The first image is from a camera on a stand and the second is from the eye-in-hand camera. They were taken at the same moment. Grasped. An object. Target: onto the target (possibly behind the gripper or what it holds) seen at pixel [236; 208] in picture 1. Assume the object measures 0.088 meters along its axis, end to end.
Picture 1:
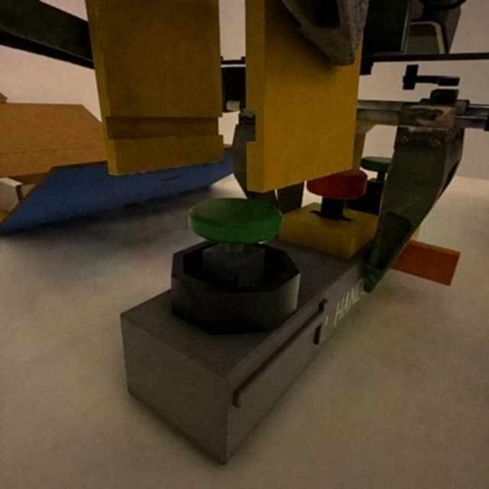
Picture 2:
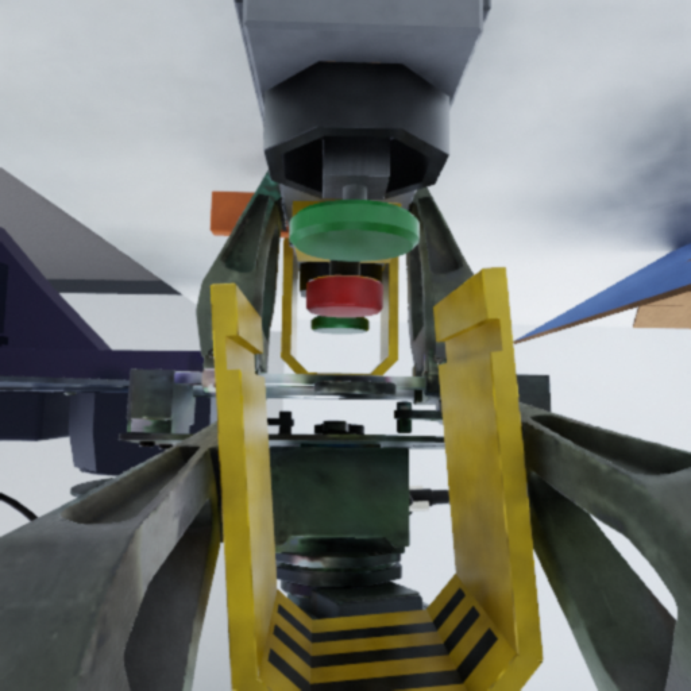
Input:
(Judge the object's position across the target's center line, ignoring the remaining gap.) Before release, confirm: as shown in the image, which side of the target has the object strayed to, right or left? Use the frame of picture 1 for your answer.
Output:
Left
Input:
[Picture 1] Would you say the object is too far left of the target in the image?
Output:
Yes
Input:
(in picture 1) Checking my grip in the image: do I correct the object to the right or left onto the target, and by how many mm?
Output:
Right, 2 mm
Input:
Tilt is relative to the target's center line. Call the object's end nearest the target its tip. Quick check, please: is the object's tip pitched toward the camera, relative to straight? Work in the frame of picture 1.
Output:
Yes
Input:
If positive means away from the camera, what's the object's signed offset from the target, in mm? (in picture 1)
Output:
-3 mm
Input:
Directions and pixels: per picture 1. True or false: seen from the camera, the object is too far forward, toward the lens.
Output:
True
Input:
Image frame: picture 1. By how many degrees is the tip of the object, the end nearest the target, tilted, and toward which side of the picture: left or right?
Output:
3° to the right
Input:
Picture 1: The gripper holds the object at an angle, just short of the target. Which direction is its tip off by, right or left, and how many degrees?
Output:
Right, 3 degrees
